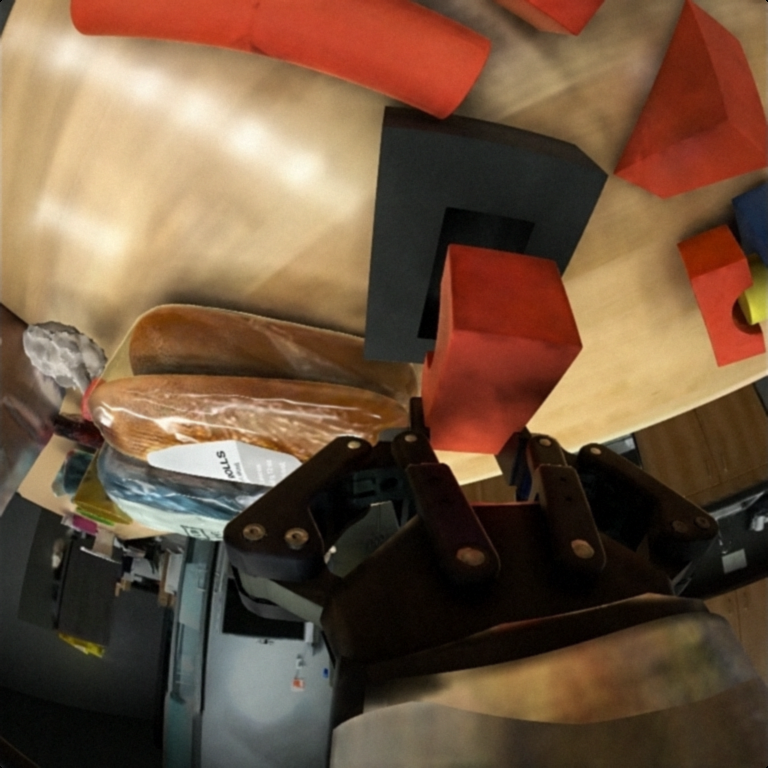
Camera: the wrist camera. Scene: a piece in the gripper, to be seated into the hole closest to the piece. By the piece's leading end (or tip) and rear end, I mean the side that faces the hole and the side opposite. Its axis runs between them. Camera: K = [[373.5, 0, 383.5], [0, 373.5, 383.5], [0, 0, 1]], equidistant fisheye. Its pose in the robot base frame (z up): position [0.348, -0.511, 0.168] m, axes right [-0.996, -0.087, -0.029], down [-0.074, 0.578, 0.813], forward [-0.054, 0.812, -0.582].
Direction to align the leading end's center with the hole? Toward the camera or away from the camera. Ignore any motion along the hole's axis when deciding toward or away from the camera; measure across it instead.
away
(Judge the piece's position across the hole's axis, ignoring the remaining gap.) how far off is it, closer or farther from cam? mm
closer, 3.2 mm
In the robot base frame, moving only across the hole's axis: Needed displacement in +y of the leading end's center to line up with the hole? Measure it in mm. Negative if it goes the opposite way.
3.1
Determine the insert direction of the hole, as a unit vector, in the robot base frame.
[0.00, 0.00, -1.00]
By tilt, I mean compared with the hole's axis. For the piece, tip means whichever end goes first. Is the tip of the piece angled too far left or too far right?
Too far right
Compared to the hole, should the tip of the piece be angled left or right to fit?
Left.
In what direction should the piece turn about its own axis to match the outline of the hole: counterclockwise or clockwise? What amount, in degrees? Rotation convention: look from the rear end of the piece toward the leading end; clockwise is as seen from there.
clockwise, 2.6 degrees
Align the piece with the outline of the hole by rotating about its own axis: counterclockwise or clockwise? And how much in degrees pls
clockwise, 2.6 degrees
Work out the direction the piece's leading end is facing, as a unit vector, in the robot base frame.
[-0.05, -0.05, -1.00]
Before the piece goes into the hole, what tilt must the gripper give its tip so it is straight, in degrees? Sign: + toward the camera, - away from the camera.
-1.5°
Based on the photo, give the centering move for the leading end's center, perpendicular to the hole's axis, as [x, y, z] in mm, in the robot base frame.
[-1.0, 3.1, 0.0]
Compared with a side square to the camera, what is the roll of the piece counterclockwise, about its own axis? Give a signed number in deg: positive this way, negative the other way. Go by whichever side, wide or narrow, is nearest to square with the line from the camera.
-17.2
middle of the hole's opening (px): (470, 286)
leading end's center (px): (478, 325)
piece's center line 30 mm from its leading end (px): (484, 390)
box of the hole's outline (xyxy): [416, 206, 535, 344]
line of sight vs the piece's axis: 48.2 degrees
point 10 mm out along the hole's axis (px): (473, 300)
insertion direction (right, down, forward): [0.03, -0.81, 0.58]
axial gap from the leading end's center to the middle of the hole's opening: 28.5 mm
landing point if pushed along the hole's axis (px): (469, 280)
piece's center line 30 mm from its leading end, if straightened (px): (490, 388)
